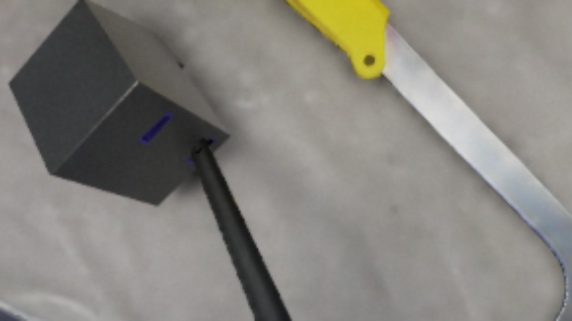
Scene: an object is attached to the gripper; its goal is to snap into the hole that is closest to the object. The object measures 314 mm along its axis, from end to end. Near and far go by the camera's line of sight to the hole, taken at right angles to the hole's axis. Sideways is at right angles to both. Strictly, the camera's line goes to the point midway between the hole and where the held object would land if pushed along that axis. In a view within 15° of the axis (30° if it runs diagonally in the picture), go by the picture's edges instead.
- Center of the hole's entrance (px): x=201, y=150
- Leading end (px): x=196, y=143
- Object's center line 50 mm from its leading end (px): x=222, y=204
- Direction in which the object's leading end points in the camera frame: [-0.20, -0.49, 0.85]
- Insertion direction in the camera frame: [-0.47, -0.71, 0.52]
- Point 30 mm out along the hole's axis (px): x=234, y=198
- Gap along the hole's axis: 1 mm
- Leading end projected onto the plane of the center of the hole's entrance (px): x=195, y=141

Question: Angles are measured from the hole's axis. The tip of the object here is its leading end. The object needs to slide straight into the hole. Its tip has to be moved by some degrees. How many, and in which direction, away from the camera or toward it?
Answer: 26.9 degrees, toward the camera.

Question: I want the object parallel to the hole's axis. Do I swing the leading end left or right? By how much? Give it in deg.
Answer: Left, 5.4 deg

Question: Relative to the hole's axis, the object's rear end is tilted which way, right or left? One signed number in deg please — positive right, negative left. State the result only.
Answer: -5.4

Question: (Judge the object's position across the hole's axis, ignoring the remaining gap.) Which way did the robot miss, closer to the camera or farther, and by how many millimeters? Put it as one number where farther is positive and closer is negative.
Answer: -9 mm

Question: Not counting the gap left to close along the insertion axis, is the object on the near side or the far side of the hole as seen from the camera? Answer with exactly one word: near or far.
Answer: near
